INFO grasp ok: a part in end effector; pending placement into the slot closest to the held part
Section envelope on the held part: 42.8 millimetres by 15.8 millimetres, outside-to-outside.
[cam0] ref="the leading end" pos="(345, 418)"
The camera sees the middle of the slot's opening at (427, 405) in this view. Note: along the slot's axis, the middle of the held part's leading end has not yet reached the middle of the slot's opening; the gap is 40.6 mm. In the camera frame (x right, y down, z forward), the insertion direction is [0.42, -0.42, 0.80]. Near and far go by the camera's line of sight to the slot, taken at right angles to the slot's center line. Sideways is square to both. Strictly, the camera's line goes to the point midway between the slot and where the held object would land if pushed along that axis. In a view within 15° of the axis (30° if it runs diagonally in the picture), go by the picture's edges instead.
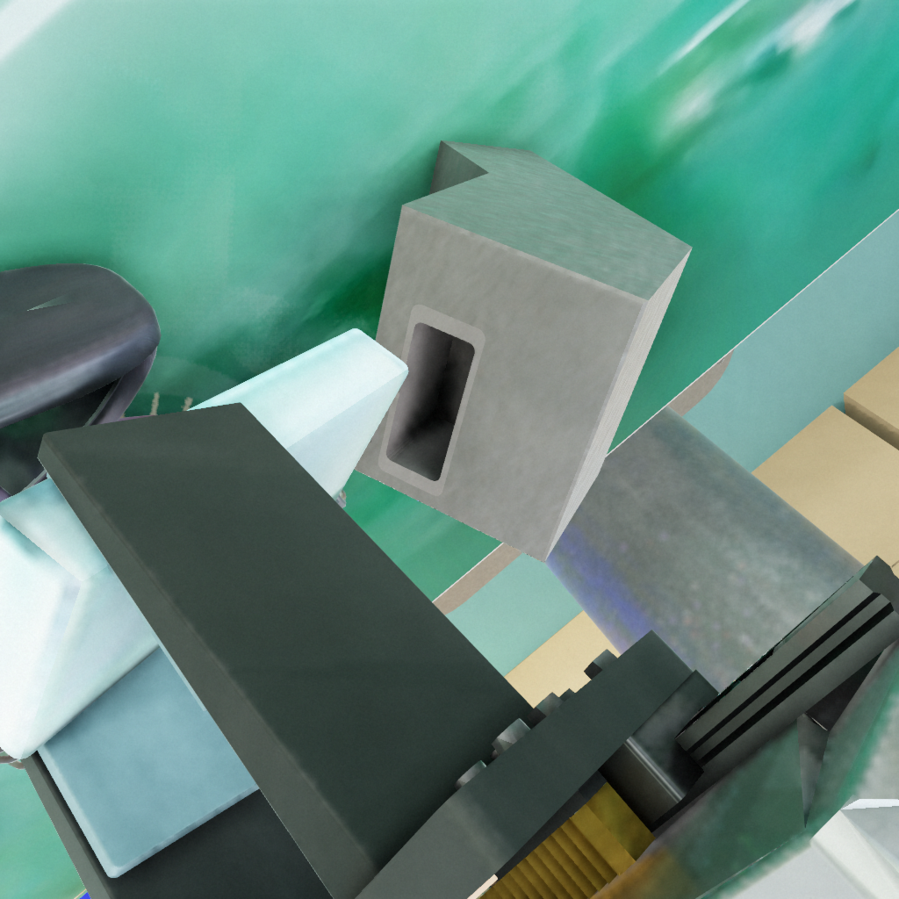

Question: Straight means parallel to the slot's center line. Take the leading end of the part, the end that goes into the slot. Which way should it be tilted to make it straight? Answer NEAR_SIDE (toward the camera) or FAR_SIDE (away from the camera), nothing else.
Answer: NEAR_SIDE

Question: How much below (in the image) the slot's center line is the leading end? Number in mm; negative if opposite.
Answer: -10.1

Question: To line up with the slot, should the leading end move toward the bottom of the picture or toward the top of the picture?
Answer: down

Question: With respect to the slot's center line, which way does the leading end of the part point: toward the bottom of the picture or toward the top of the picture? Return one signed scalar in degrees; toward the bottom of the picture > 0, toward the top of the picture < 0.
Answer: 1.3

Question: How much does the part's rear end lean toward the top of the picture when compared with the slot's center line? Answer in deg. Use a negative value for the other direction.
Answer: 1.3

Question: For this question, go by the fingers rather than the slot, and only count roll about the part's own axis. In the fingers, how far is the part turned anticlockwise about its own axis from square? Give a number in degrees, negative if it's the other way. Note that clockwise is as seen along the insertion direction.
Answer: -0.6

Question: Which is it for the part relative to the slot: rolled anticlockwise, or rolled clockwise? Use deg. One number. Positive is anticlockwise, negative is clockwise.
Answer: -14.1

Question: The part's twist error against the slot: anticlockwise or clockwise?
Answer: The twist error is clockwise.

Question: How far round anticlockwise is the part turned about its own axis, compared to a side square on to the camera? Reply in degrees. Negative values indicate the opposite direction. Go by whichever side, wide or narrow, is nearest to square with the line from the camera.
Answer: 22.7

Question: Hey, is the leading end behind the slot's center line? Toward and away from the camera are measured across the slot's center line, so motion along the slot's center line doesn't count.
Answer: no

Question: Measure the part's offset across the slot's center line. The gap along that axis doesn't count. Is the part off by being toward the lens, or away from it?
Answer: Toward the lens, 8.9 mm.

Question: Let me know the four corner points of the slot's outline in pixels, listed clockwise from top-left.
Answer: (416, 319), (476, 345), (438, 483), (384, 457)

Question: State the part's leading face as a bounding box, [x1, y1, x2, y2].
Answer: [285, 323, 414, 503]

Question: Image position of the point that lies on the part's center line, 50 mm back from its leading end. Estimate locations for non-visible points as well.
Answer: (200, 516)

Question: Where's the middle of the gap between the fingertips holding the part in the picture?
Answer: (111, 549)

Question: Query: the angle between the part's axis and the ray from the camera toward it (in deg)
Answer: 37.1°

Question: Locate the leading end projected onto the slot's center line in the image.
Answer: (350, 470)

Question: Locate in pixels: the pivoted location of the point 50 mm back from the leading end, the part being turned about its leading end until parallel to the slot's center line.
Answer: (195, 529)

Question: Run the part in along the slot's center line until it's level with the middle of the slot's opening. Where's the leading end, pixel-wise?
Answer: (425, 359)
